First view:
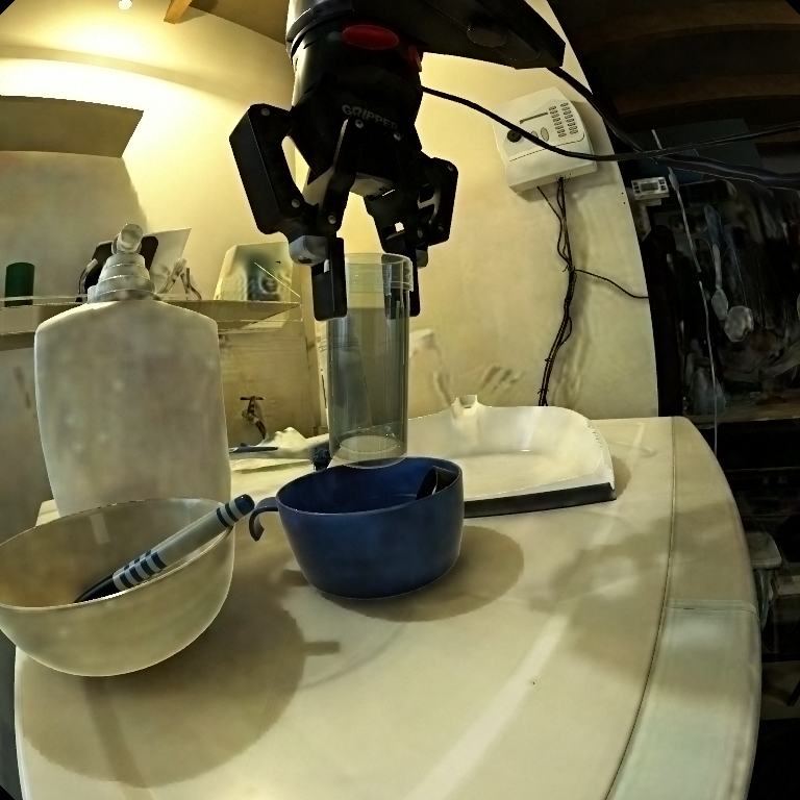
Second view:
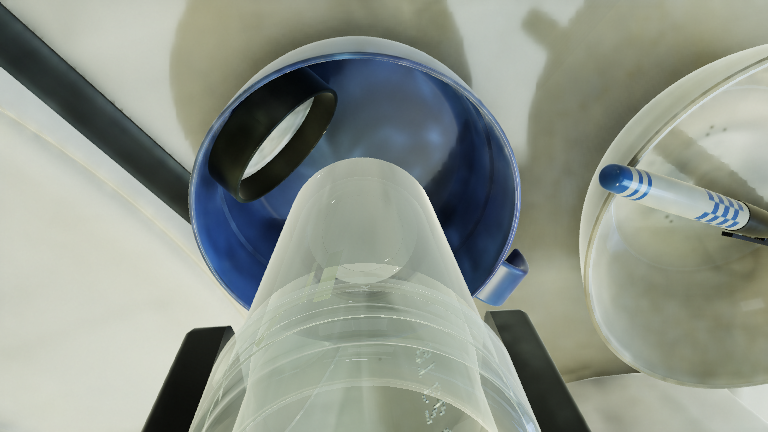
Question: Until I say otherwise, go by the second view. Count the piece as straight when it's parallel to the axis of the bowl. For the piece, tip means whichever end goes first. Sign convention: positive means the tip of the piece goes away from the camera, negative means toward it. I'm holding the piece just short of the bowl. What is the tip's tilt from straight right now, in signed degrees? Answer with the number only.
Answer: 12
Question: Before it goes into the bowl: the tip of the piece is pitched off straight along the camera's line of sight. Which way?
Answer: Away from the lens
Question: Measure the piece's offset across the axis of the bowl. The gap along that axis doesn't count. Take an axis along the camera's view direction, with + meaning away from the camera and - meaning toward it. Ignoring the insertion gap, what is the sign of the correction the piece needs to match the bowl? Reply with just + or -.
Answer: +
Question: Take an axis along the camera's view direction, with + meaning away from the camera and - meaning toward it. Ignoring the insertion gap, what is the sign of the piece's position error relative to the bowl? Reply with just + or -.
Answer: -
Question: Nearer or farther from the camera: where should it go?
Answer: farther
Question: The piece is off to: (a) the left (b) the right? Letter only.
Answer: b
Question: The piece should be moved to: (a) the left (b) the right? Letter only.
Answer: a
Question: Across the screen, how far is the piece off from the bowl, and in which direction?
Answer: 1.4 mm to the right
